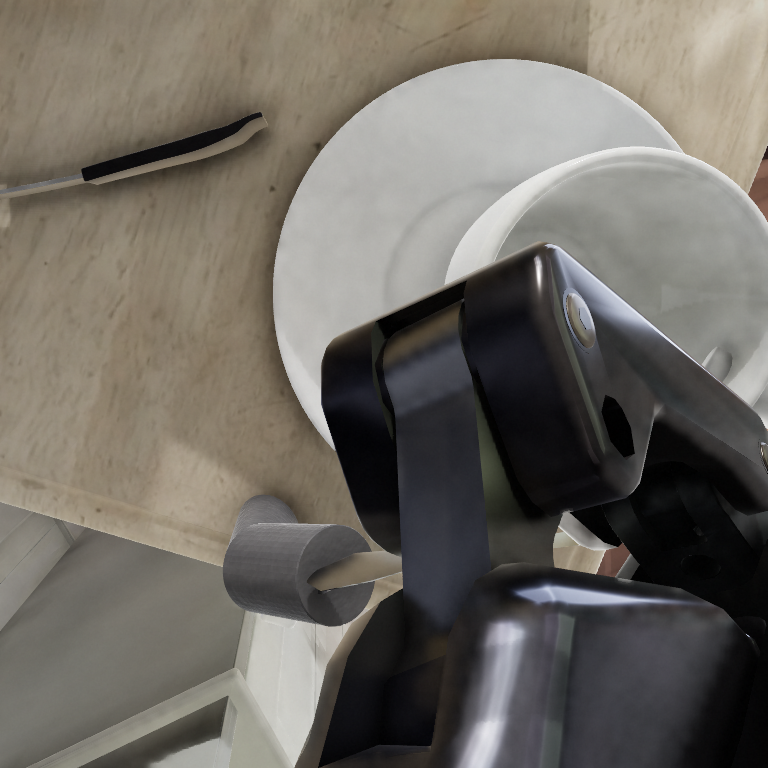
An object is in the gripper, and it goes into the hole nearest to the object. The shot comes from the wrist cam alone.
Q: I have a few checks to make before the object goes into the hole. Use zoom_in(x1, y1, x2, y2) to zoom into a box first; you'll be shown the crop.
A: zoom_in(210, 470, 450, 710)
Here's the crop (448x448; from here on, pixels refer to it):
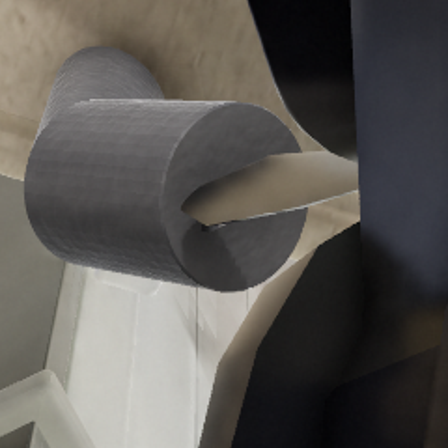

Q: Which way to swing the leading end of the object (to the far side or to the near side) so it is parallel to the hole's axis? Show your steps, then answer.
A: Leading end at (194,196)
30 mm back along its center line: (293,182)
If it were straight, that would be at (303,208)
The difference has a component of 10.9 px to the near side
At about 4.87 px/mm, that's 10.9 / 4.87 = 2.2 mm
Its tail end leans asin(2.2 / 30) = 4° that way, so its leading end points to the far side
Final answer: near side

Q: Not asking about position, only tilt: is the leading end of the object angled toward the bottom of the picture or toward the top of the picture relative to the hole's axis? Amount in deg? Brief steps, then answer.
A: Leading end at (194,196)
30 mm back along its center line: (293,182)
If it were straight, that would be at (303,208)
The difference has a component of 25.0 px toward the top of the picture
At about 6.49 px/mm, that's 25.0 / 6.49 = 3.9 mm
Its tail end leans asin(3.9 / 30) = 7° that way, so its leading end points toward the bottom of the picture
Final answer: 7° down

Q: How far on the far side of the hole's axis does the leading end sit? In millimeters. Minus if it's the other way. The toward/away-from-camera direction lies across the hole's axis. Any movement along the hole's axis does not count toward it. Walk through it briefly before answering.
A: Leading end at (194,196), hole at (238,196)
Gap along the axis ≈ 3.4 mm
Pushed straight in, it lands at (183,195)
Its miss has a component of 55.5 px to the near side
Scale that way ≈ 4.53 px/mm
Offset = 55.5 / 4.53 = 12.3 mm
Final answer: -12.3
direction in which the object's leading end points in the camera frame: [-0.60, 0.26, 0.76]
